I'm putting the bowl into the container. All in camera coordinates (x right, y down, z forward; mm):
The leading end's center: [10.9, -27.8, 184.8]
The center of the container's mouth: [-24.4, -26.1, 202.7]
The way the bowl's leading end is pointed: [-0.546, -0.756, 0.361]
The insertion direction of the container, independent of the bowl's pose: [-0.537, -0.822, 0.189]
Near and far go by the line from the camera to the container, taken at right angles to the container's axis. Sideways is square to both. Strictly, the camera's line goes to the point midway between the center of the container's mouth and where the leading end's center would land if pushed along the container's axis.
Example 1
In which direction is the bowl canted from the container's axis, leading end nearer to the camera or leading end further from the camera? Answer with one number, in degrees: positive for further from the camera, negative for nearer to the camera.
+10.2
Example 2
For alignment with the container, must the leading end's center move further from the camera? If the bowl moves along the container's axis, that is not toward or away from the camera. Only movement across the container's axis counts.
Yes
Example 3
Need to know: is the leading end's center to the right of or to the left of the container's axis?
Right
